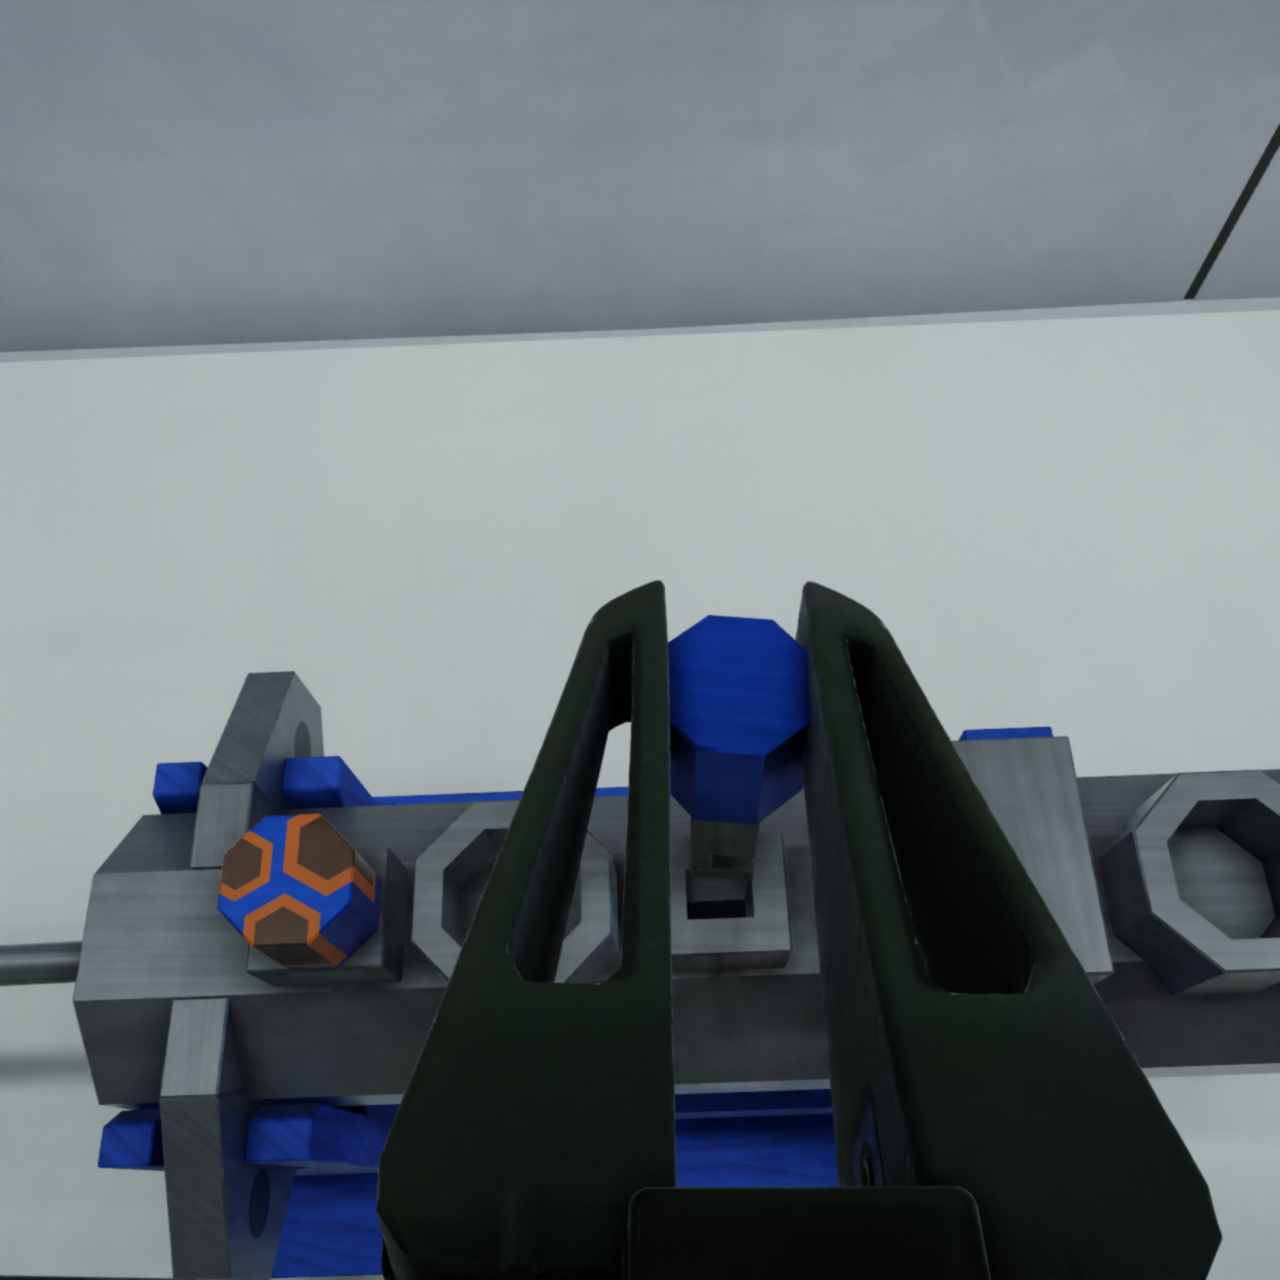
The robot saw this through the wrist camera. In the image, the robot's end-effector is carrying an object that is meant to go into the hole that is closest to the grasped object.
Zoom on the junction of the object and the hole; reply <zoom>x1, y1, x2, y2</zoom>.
<zoom>550, 710, 820, 980</zoom>
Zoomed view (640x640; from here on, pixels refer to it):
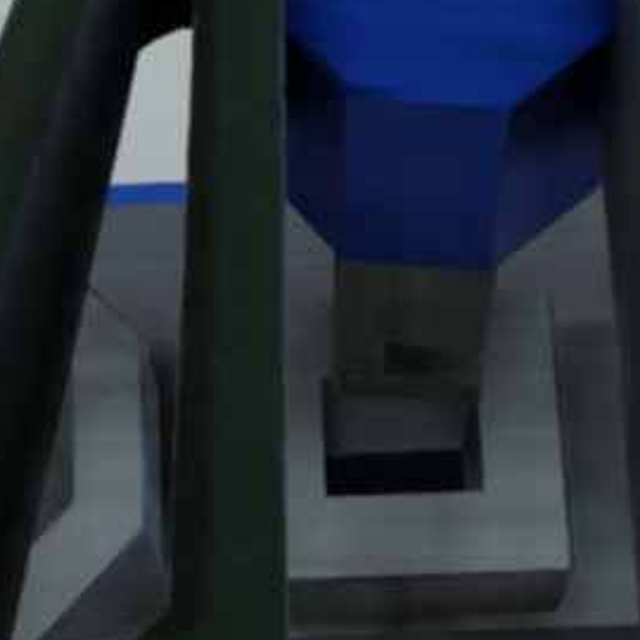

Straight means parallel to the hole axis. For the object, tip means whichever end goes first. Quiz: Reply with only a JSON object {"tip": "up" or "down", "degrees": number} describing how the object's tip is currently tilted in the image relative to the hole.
{"tip": "down", "degrees": 9}

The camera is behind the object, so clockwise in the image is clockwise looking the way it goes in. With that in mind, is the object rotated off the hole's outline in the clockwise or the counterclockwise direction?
It's rotated off in the clockwise direction.

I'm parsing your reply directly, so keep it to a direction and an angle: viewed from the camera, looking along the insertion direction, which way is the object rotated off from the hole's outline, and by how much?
clockwise 8°

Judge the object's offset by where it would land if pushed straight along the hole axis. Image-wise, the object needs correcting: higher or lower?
Lower

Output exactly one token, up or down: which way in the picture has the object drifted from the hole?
up

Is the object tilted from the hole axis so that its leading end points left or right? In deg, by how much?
Left, 1°

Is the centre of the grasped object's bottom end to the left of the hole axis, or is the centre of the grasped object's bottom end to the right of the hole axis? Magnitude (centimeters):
Right, 0.04 cm

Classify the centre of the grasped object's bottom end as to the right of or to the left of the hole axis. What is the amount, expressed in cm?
Right, 0.04 cm

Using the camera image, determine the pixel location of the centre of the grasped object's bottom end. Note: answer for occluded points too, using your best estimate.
[409, 348]

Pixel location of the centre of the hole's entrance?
[401, 433]

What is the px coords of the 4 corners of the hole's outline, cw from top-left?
[319, 376], [476, 369], [485, 491], [325, 498]

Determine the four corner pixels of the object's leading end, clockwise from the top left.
[339, 291], [486, 304], [480, 407], [330, 393]

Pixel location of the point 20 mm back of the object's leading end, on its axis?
[422, 176]

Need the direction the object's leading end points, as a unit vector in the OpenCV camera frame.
[0.03, 0.56, 0.83]

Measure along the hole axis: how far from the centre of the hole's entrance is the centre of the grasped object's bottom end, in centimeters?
Unclear from nearly end-on: roughly 0.00 to 1.30 cm. A side view would settle it.

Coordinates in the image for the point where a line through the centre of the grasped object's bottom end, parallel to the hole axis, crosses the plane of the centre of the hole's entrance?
[406, 375]
